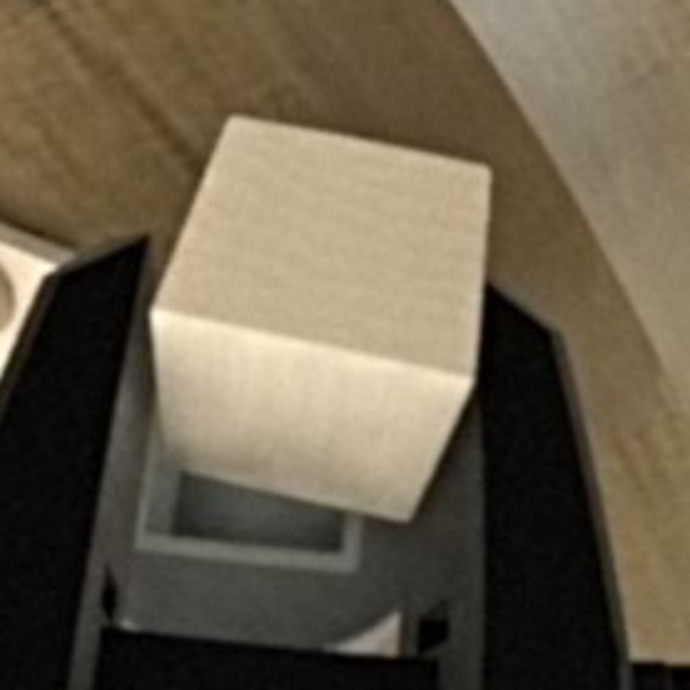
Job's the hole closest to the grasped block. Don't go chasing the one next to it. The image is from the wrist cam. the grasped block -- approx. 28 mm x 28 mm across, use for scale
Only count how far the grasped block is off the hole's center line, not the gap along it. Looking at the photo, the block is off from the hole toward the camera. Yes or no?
Yes
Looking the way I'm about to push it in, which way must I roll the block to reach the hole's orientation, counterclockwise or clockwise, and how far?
Counterclockwise, 6°.
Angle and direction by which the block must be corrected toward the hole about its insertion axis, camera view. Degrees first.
6° counterclockwise
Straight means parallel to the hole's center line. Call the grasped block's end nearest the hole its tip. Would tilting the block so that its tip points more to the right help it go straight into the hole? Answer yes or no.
yes
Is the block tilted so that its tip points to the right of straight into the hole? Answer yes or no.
no
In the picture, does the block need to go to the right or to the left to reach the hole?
It needs to go to the left.
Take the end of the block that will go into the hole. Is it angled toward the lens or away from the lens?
Toward the lens
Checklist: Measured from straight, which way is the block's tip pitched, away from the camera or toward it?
The tip is pitched 8° toward the camera.
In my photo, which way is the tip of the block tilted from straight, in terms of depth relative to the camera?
Toward the camera
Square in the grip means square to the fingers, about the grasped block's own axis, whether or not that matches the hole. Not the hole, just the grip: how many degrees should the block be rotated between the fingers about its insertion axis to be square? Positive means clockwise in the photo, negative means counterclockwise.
-9°
